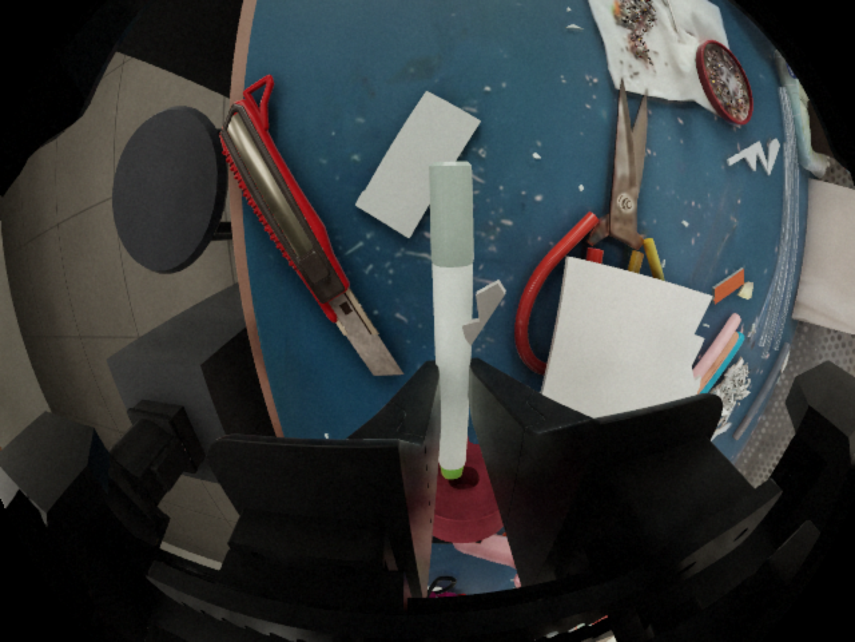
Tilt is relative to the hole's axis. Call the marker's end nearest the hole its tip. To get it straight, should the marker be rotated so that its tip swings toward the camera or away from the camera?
Toward the camera
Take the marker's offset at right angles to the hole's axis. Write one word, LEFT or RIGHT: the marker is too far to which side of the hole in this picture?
LEFT
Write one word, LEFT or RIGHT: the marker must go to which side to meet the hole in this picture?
RIGHT
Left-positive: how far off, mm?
5.3 mm
